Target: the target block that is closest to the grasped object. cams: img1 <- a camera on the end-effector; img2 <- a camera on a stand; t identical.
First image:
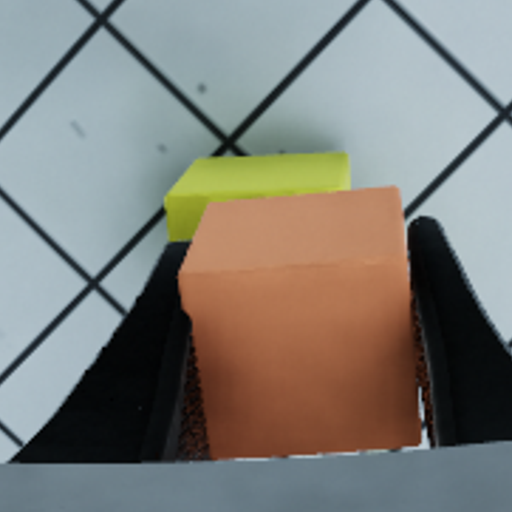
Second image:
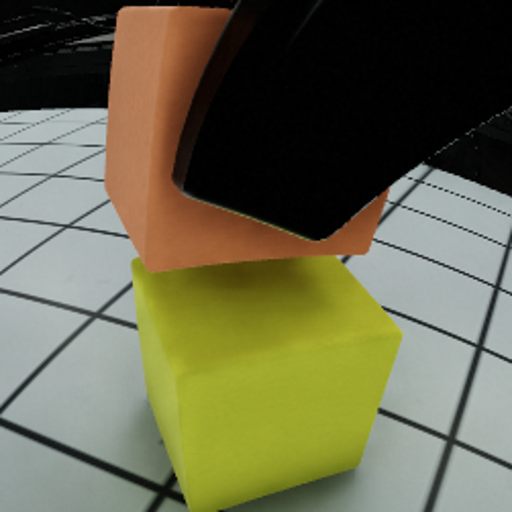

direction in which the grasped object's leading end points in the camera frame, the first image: [0.07, -0.17, 0.98]
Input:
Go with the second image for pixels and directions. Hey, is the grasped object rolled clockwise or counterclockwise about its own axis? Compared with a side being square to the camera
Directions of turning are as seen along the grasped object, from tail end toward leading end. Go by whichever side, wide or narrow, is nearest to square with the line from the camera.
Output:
counterclockwise
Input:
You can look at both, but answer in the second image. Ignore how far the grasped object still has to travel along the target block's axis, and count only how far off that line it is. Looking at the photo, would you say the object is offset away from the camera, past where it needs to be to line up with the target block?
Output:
Yes
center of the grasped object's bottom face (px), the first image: [312, 279]
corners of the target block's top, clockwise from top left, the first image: [162, 194], [343, 187], [353, 360], [178, 364]
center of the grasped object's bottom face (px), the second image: [226, 215]
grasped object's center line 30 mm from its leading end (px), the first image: [304, 356]
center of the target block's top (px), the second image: [258, 285]
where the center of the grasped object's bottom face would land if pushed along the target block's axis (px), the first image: [315, 266]
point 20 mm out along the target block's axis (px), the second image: [270, 167]
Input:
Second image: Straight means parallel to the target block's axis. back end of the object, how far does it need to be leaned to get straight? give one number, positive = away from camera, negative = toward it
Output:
-3°
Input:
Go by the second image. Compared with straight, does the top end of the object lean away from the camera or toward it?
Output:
away
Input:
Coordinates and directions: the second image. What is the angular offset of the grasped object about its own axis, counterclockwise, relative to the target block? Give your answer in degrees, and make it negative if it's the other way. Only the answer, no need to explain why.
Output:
+3
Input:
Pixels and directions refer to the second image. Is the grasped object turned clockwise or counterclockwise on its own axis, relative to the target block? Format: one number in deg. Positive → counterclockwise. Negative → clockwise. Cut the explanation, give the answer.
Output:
+3
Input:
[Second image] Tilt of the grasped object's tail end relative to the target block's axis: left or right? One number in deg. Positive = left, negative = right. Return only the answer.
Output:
-4
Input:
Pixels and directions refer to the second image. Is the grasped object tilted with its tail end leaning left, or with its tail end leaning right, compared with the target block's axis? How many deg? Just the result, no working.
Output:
right, 4 degrees
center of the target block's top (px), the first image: [258, 279]
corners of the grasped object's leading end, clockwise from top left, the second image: [103, 191], [277, 179], [370, 257], [146, 277]
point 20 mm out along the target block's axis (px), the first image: [244, 315]
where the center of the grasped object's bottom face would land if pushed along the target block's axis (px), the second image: [223, 255]
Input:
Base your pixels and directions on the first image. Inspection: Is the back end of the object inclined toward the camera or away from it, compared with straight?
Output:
The back end is inclined 4° away from the camera.
